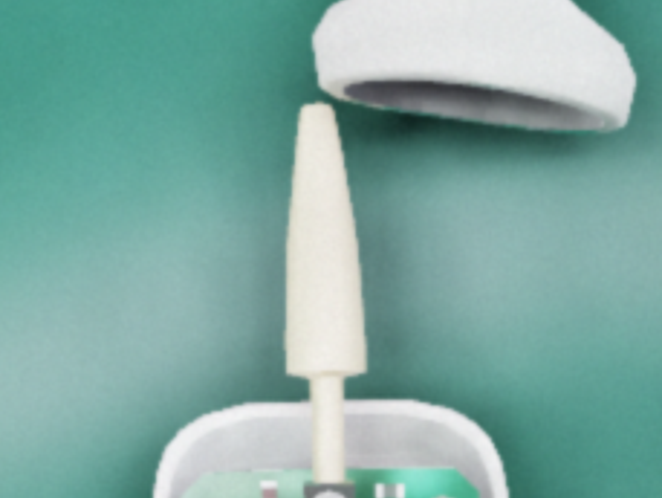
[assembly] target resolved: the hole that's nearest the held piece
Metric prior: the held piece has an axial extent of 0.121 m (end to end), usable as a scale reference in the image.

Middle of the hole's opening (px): [475, 103]
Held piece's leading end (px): [316, 109]
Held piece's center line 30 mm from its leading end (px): [328, 435]
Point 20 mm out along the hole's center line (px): [461, 324]
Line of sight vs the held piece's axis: 66.7°
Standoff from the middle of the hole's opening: 0.9 mm
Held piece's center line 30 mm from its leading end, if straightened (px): [299, 432]
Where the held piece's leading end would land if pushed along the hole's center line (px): [317, 100]

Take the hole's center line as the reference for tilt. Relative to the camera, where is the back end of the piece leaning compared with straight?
Toward the camera

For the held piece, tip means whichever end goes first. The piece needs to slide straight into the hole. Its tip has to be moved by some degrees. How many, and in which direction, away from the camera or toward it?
5.4 degrees, toward the camera.

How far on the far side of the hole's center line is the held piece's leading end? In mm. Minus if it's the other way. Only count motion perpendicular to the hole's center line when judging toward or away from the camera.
2.5

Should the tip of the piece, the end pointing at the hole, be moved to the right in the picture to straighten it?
Yes

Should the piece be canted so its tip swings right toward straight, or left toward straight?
Right

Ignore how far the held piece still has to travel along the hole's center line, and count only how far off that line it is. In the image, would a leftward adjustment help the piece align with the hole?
No
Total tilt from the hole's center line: 7.6°
